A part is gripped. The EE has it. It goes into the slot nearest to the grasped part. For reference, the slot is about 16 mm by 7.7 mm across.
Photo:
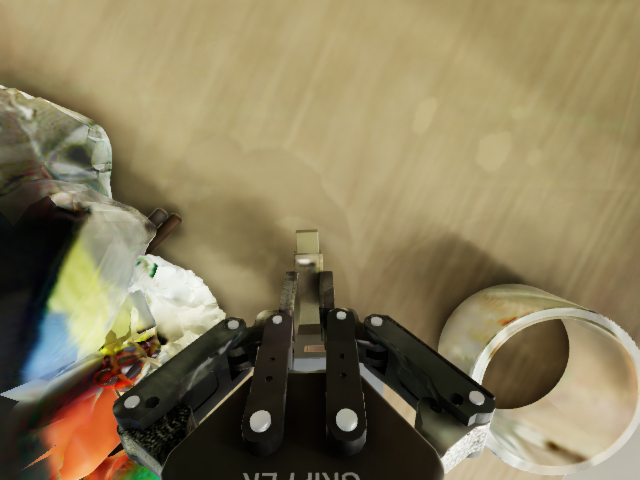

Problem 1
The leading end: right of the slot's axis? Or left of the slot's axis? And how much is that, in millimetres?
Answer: 5 mm left
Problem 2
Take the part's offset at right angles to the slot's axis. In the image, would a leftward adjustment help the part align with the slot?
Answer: No
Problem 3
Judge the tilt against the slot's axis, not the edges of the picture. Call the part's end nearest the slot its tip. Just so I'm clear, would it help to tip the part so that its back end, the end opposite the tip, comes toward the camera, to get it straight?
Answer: No
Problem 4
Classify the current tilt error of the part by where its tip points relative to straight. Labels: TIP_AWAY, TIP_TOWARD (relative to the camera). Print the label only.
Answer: TIP_AWAY
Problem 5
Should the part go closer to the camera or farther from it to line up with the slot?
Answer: Closer
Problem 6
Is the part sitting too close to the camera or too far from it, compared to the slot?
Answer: Too far
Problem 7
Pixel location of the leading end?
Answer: (311, 321)
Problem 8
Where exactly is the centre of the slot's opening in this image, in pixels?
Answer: (320, 348)
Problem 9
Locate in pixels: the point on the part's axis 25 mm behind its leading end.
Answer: (309, 283)
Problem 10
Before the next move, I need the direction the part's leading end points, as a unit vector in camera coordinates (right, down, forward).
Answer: [0.03, 0.94, 0.33]
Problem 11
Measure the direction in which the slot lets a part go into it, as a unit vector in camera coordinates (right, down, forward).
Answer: [0.04, 0.99, 0.11]
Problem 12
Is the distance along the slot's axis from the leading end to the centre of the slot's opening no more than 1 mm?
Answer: no
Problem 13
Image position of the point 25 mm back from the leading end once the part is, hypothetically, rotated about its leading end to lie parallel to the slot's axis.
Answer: (309, 279)
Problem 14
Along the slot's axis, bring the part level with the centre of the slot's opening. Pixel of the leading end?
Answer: (312, 344)
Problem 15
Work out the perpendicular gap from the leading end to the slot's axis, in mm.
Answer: 7
